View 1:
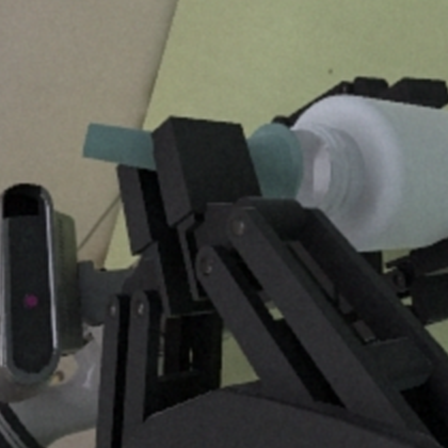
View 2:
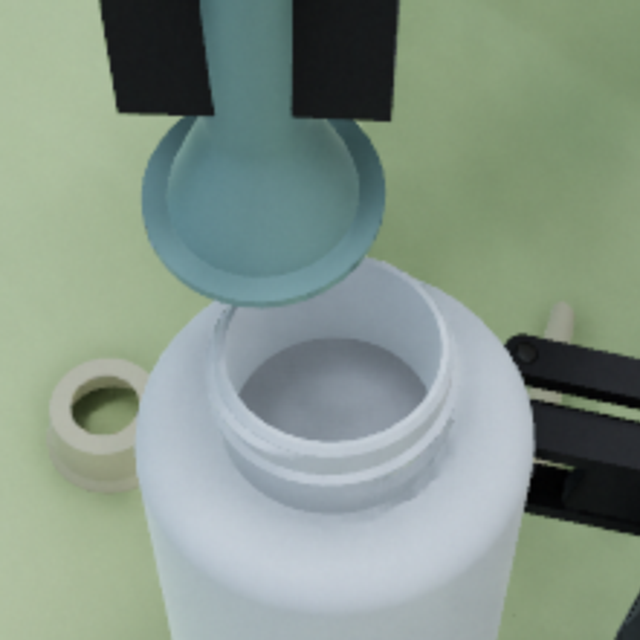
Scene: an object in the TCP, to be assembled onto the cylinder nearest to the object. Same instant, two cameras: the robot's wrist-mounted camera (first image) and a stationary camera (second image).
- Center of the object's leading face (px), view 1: [270, 169]
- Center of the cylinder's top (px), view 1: [298, 170]
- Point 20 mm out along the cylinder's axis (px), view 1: [240, 166]
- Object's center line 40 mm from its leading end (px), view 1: [116, 144]
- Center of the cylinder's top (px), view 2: [332, 347]
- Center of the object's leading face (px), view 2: [263, 199]
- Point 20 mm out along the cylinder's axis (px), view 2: [330, 215]
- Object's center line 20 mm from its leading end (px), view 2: [252, 52]
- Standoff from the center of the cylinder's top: 17.0 mm
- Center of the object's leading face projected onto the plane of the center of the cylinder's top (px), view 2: [271, 312]
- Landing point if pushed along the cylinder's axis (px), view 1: [320, 172]
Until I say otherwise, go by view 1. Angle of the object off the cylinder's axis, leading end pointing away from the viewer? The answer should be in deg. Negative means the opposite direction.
-3
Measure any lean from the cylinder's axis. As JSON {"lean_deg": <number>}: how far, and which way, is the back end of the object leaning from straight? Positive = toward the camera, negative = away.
{"lean_deg": -3}
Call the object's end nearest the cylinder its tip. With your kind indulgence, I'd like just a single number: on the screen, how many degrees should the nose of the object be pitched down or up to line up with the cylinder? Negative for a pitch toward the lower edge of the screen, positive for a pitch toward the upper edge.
+4°
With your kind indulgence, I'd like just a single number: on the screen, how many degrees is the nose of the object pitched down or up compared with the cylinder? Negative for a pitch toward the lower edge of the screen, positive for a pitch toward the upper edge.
-4°
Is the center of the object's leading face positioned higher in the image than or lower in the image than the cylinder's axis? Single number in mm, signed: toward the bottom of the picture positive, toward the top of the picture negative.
+0.3
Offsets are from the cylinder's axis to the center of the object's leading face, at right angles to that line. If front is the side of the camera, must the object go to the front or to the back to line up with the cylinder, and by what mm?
To the back, 7.4 mm.
